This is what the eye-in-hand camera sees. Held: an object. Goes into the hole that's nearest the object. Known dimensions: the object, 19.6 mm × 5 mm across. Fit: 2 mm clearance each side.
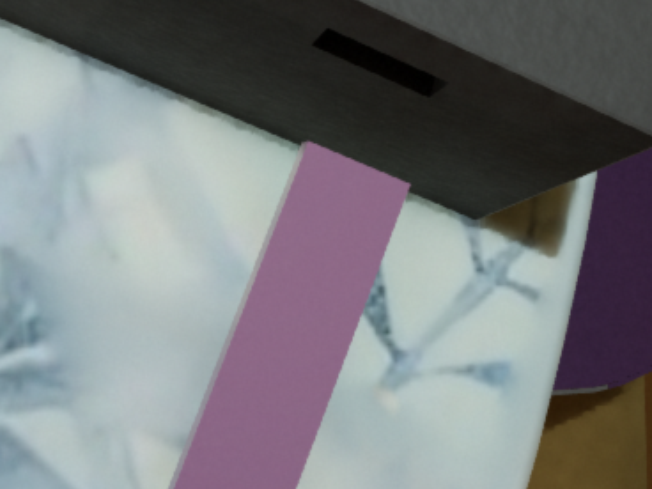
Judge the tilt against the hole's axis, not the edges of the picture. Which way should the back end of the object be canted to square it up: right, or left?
It should be canted right.

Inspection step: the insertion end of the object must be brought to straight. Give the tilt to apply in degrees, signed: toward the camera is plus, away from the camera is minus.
-11°

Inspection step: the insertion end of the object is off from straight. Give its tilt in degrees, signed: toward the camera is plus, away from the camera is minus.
11°

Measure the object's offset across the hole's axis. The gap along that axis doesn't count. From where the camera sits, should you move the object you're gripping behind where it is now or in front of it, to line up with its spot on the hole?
In front

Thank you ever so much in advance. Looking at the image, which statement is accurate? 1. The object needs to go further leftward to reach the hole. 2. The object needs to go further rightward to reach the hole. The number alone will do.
1
